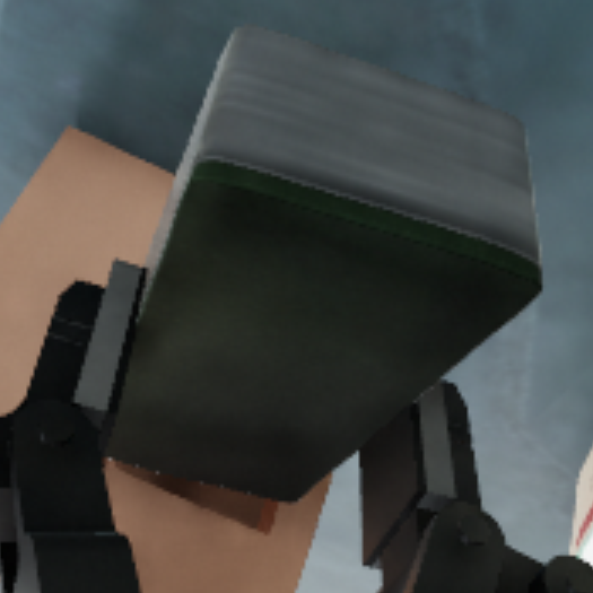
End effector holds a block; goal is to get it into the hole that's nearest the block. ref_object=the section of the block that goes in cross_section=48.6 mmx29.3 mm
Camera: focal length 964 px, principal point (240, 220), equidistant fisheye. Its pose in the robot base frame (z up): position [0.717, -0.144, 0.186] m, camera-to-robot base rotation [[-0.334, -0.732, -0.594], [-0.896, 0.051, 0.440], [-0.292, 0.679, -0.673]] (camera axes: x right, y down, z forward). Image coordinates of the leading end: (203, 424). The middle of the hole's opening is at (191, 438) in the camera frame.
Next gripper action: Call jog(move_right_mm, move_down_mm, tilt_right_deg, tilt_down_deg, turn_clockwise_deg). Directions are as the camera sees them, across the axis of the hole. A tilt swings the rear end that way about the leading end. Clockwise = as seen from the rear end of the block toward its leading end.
jog(-0.7, 0.0, 4, -7, 10)
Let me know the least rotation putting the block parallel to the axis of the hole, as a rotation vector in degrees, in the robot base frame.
[5, 6, -2]
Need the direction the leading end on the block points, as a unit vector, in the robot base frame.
[-0.78, 0.62, -0.13]
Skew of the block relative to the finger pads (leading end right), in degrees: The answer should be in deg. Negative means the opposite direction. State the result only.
-0.1
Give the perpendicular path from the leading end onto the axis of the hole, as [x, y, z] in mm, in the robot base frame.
[0.4, 0.5, 0.2]
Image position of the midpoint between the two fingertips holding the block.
(260, 356)
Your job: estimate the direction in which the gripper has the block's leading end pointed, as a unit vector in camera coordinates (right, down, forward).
[-0.26, 0.51, 0.82]
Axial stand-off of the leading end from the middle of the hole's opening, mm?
7.6 mm
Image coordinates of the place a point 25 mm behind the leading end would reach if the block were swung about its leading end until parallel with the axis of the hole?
(238, 374)
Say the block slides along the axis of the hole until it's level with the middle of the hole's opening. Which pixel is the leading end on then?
(194, 438)
